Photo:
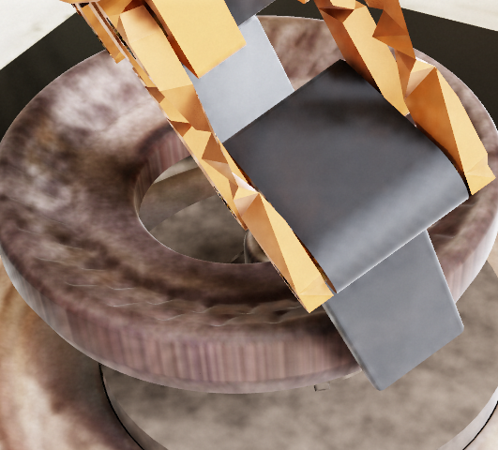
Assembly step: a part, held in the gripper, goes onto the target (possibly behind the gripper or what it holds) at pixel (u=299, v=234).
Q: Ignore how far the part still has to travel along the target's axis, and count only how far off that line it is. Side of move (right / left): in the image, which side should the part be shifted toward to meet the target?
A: Right
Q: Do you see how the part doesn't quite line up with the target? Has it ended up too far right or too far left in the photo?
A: It's ended up too far left.
